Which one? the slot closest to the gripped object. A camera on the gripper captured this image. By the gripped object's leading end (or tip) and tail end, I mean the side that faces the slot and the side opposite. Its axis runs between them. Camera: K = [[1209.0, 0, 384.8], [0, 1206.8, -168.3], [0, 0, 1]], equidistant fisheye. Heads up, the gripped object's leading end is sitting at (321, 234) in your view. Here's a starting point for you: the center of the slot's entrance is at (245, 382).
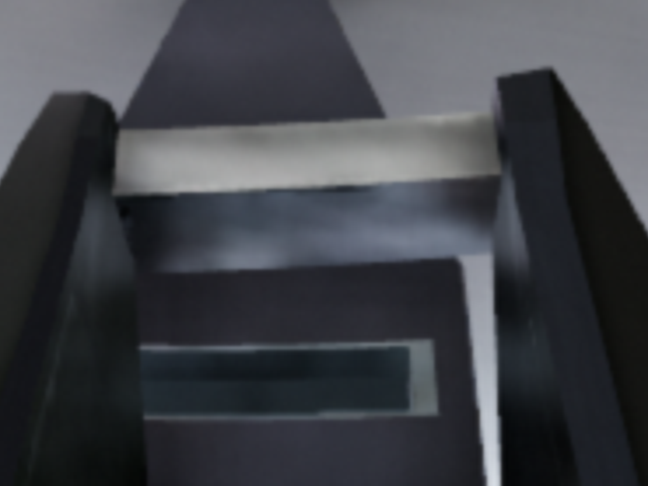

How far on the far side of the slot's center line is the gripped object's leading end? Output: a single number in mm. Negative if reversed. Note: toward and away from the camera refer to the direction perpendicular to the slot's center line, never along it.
2.1
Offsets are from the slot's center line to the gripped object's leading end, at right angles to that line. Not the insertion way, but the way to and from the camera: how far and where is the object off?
2.1 mm too far from the camera
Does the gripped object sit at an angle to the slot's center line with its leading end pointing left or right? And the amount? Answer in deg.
0°
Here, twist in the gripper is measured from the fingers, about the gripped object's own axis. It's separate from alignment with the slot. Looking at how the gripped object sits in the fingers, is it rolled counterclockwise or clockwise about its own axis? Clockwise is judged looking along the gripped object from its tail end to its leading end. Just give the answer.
counterclockwise
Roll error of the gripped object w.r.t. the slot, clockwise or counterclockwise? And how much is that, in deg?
counterclockwise, 2°
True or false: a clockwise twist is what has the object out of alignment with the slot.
False
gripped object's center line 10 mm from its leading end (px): (316, 163)
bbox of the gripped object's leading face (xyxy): [136, 192, 510, 272]
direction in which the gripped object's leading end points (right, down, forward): [-0.01, 0.79, 0.62]
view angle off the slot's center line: 27°
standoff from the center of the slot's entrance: 21.4 mm
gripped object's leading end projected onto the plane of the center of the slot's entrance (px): (328, 353)
